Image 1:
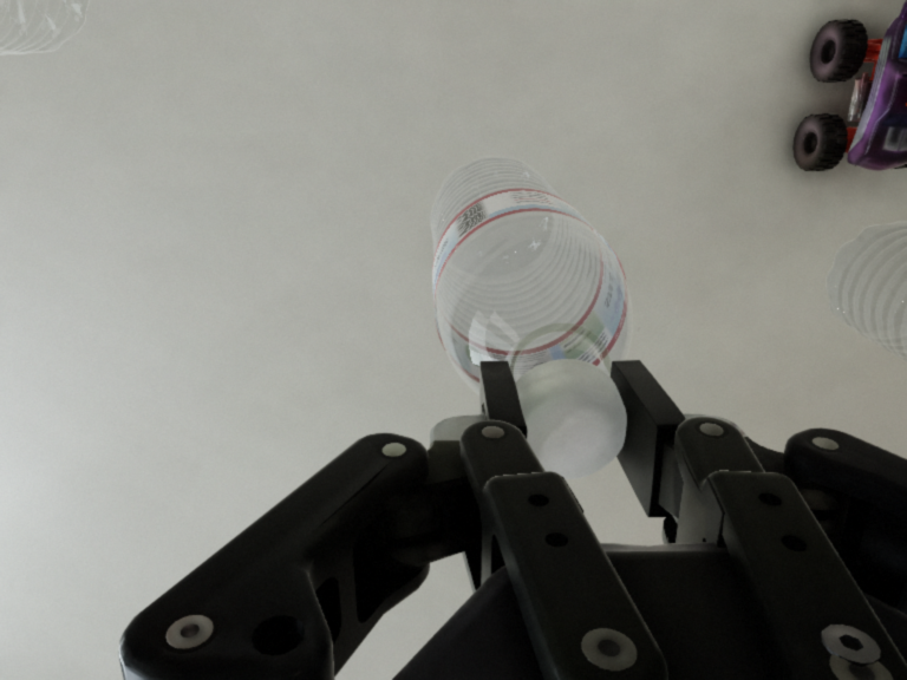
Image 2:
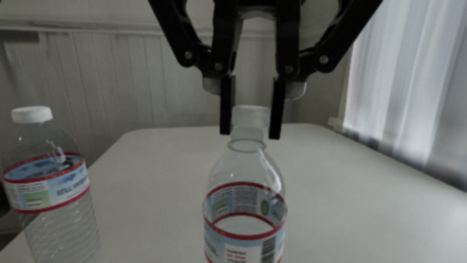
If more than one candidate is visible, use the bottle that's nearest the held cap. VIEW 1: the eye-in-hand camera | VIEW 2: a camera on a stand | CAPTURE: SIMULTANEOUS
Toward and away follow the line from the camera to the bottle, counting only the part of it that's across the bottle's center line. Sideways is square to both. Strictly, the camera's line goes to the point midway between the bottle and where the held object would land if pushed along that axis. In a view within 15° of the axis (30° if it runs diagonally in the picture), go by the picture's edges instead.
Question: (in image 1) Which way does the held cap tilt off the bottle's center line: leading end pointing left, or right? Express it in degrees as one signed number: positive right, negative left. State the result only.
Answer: +3
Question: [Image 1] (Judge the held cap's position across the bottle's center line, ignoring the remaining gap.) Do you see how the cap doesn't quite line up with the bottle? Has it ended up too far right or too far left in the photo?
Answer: It's ended up too far left.
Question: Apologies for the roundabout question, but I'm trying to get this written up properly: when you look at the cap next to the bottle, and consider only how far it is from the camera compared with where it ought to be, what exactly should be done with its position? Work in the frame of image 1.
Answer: Move it closer to the camera
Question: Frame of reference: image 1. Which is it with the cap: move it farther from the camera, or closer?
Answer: Move it closer to the camera, 1.6 mm.
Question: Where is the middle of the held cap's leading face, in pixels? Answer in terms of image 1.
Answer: x=561, y=408
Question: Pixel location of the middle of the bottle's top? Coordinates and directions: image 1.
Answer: x=566, y=390
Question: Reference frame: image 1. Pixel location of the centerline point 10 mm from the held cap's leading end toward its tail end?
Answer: x=569, y=432
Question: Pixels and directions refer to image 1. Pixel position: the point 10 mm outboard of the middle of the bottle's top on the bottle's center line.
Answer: x=575, y=409
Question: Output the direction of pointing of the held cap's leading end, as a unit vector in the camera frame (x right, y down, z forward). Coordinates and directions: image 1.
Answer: [-0.03, -0.45, 0.89]
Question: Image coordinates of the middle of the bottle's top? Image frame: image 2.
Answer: x=247, y=131
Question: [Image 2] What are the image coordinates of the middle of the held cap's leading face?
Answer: x=250, y=124
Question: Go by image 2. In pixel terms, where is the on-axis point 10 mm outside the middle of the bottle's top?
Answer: x=247, y=117
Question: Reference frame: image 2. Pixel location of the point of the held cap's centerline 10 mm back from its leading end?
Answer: x=251, y=109
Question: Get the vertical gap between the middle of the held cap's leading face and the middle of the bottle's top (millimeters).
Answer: 4.5
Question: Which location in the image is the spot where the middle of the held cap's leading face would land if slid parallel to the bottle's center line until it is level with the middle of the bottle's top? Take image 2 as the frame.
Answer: x=250, y=130
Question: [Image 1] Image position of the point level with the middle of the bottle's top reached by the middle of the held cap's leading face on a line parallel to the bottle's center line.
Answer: x=558, y=400
